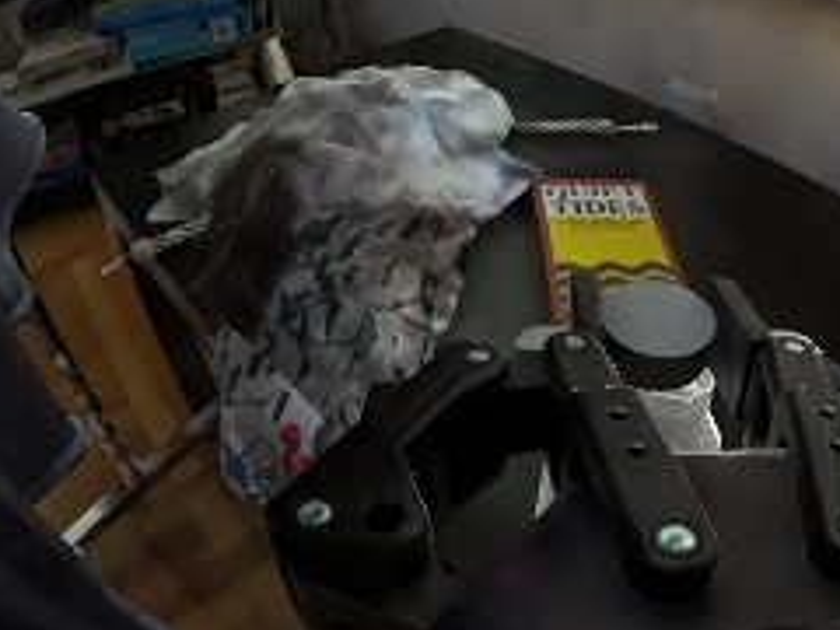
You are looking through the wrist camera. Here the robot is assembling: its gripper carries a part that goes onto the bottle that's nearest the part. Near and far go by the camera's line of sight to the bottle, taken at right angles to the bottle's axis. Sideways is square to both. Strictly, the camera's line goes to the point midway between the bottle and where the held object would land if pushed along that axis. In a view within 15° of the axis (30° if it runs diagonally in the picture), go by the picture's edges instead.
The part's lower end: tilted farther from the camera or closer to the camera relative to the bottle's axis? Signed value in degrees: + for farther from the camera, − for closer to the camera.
-3

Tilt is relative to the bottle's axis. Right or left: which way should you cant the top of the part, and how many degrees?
Right, 5 degrees

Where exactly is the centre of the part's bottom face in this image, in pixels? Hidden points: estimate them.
[652, 350]

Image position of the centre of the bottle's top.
[674, 366]

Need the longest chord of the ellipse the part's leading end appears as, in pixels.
111

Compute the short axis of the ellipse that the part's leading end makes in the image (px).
76

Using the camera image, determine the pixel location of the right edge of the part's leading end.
[706, 364]

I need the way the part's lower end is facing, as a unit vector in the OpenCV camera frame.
[-0.03, 0.77, 0.64]

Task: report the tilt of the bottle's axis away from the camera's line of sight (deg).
44

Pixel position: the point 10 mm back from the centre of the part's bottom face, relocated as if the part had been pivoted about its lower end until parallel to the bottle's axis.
[660, 324]

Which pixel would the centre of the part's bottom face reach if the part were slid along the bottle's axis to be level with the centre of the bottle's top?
[648, 360]
